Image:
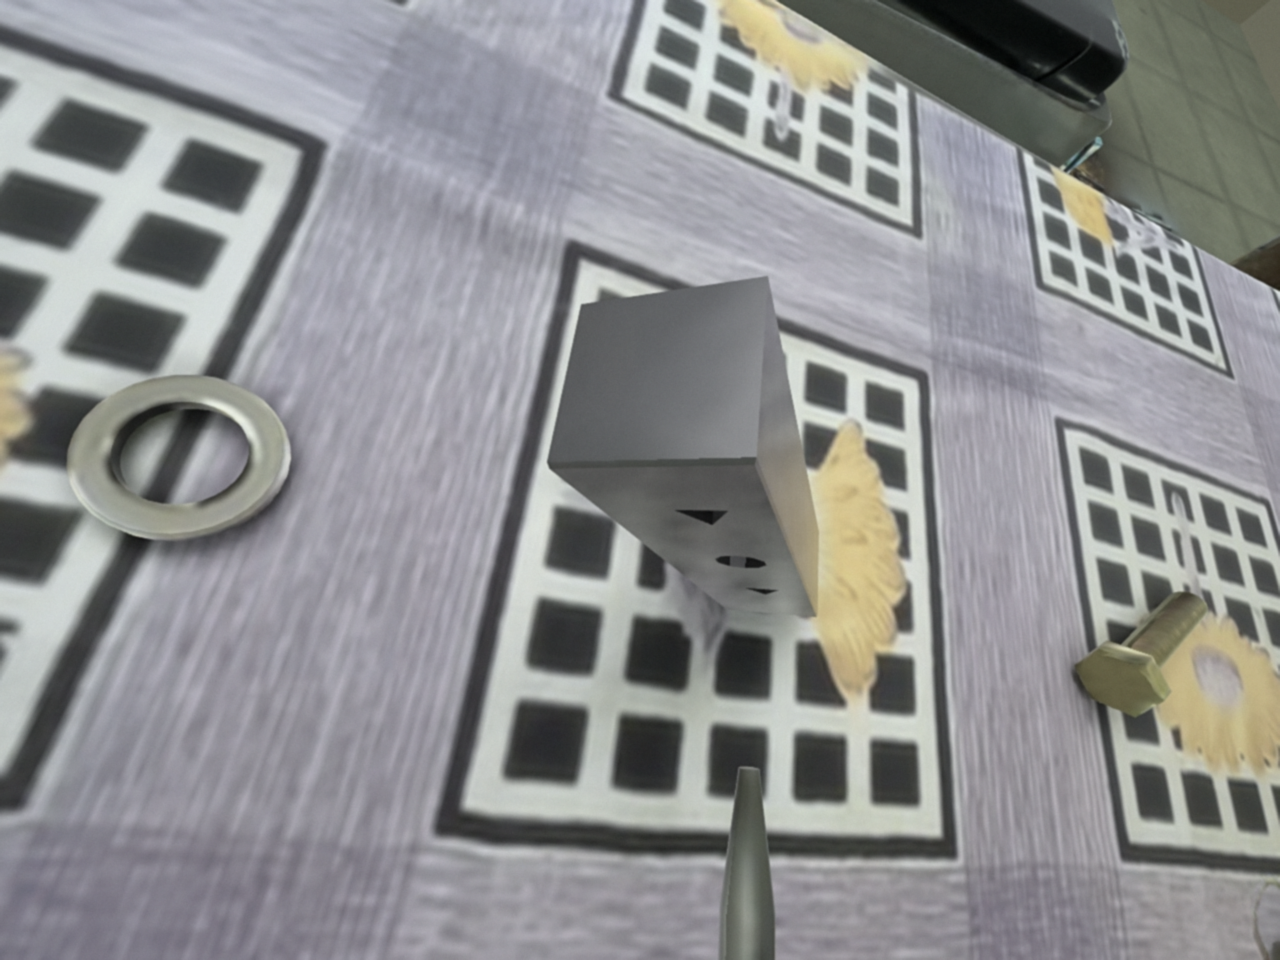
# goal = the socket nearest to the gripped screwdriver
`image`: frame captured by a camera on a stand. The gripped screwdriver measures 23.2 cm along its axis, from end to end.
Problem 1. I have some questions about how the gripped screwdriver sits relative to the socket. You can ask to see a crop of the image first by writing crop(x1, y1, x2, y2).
crop(420, 400, 900, 880)
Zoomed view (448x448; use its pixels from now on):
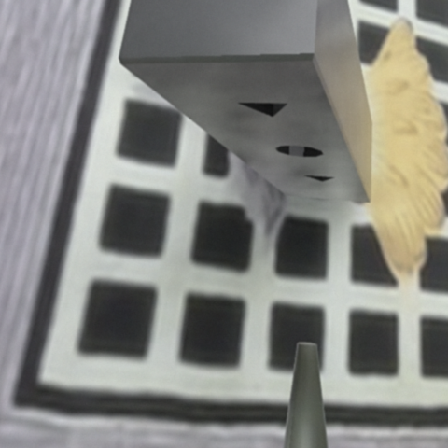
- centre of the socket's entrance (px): [299, 151]
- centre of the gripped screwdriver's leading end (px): [307, 343]
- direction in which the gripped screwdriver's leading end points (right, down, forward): [0.10, -0.93, 0.34]
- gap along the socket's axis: 26 mm
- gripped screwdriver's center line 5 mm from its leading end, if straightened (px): [304, 386]
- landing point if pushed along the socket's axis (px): [317, 151]
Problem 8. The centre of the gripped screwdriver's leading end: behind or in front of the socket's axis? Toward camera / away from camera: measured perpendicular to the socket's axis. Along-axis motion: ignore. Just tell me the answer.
in front
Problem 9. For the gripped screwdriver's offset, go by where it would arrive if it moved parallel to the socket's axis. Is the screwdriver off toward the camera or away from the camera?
toward the camera
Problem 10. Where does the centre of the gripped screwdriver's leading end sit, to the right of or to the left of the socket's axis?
right
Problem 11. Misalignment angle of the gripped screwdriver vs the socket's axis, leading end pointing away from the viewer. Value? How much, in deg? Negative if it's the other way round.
-1
